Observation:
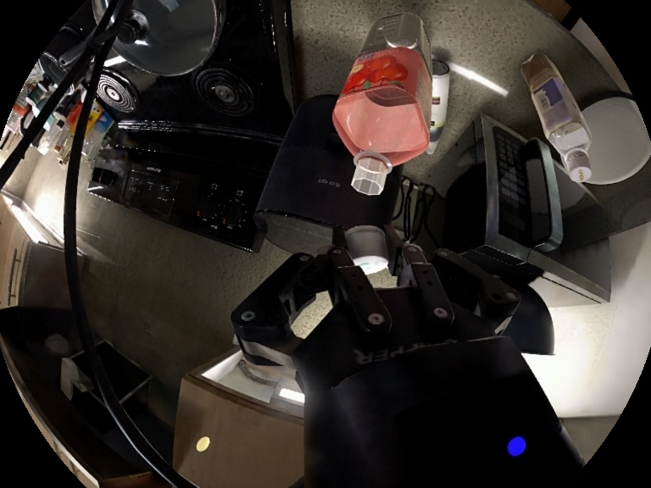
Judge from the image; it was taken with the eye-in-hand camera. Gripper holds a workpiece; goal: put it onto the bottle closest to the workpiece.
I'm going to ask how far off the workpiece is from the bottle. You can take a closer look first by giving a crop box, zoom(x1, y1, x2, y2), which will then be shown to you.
zoom(300, 140, 460, 300)
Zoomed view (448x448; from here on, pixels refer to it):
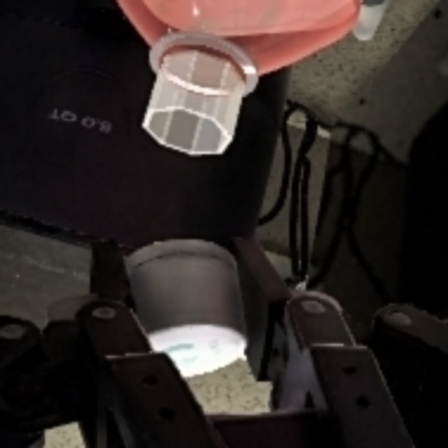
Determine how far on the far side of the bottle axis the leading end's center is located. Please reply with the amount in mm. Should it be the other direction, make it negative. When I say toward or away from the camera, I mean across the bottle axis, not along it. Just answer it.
-1.0
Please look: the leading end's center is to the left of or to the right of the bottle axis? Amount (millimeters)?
6.8 mm right
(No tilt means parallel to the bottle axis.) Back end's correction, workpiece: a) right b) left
b
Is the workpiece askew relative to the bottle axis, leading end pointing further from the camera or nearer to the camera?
further
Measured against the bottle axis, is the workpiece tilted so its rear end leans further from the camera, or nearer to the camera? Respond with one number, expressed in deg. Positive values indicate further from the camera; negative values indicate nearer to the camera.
-17
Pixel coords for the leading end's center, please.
[176, 272]
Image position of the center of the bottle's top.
[186, 132]
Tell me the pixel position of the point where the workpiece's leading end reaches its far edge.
[172, 302]
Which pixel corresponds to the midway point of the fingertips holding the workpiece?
[171, 273]
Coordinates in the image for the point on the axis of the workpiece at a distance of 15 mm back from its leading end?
[183, 323]
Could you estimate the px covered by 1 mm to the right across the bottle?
3.6
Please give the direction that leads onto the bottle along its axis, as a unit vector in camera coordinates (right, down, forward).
[0.28, -0.93, 0.22]
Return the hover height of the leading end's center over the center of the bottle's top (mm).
41.1
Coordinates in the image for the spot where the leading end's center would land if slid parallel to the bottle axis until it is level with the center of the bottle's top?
[210, 136]
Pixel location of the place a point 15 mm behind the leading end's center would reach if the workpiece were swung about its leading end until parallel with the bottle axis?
[161, 327]
